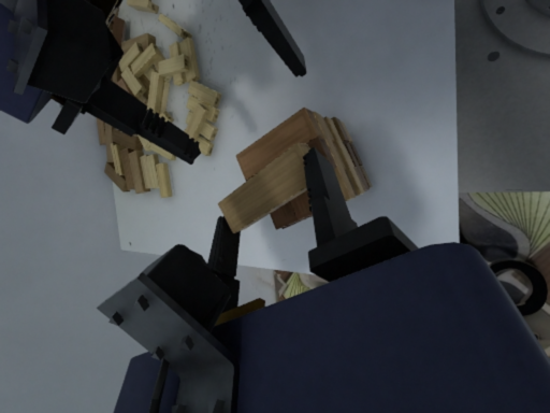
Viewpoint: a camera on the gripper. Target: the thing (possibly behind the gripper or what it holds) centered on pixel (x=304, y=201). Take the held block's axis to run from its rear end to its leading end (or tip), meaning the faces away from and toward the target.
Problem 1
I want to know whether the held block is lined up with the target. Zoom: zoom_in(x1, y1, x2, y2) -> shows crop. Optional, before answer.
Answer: zoom_in(180, 130, 320, 270)
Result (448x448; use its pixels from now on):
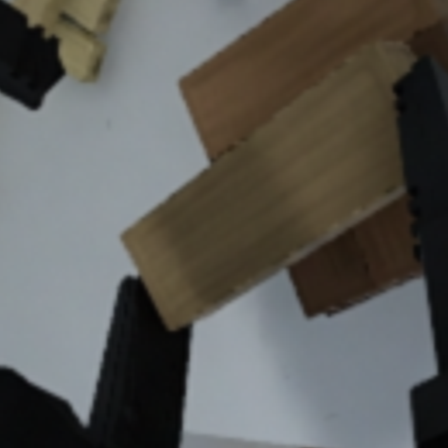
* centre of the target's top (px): (396,227)
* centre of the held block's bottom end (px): (297,193)
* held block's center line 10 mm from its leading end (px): (269,199)
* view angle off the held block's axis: 31 degrees
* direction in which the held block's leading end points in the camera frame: [0.50, -0.17, 0.85]
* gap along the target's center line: 40 mm
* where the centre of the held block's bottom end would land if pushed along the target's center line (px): (387,183)
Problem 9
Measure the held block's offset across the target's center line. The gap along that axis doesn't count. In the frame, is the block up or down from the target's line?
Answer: It's up from the line in the frame.
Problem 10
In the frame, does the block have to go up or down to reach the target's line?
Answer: It has to go down in the frame.
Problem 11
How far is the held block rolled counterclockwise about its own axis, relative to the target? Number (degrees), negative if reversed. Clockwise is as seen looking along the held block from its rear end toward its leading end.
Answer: 6
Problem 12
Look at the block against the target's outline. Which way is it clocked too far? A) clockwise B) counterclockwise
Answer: B
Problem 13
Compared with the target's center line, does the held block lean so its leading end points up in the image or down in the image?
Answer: up
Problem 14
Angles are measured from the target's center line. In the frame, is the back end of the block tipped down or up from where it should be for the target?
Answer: down
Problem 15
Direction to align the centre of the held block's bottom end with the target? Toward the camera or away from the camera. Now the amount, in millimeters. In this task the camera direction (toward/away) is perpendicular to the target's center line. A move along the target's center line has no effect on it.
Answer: 0 mm
